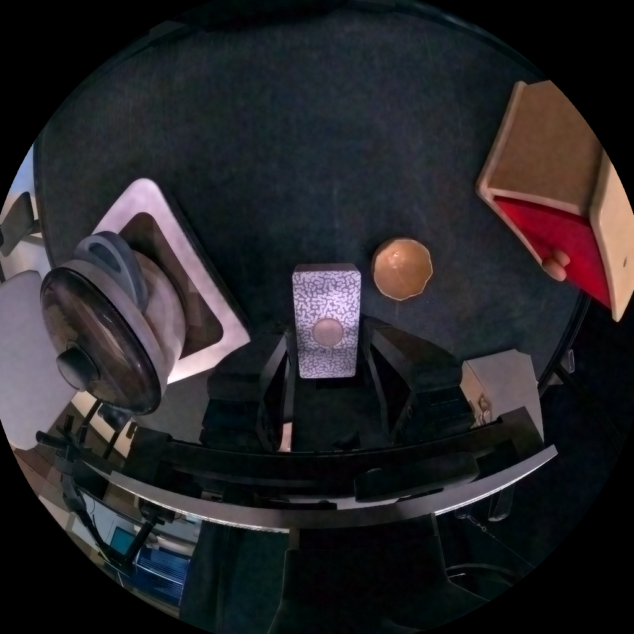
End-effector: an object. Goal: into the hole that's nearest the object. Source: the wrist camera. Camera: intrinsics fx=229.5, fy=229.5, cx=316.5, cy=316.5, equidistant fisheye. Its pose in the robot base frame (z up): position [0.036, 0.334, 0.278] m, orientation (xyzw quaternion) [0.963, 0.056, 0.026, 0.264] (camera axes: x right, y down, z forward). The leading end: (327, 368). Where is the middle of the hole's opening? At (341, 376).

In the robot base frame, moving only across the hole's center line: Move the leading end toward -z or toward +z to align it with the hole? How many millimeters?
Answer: 0.3 mm +z
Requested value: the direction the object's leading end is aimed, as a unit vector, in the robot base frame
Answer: [0.14, -0.98, 0.10]
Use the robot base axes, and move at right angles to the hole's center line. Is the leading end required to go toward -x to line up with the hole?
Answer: no
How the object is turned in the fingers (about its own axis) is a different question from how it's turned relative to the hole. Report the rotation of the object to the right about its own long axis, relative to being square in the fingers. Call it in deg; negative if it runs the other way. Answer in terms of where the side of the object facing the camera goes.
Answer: 0
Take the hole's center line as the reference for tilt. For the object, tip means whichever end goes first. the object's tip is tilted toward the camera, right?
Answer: yes
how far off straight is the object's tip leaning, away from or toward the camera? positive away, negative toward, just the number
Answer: -6°
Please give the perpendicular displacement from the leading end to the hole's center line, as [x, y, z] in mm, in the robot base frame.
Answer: [10.1, 1.5, 0.3]
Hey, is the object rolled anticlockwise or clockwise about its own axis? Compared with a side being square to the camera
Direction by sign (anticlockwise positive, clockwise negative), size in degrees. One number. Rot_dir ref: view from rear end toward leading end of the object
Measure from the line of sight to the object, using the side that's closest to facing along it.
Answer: 3
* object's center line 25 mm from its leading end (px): (327, 337)
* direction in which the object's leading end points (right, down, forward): [0.02, 0.91, 0.42]
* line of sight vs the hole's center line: 44°
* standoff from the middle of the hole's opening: 8.3 mm
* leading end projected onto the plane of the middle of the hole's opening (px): (327, 376)
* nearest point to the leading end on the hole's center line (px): (341, 368)
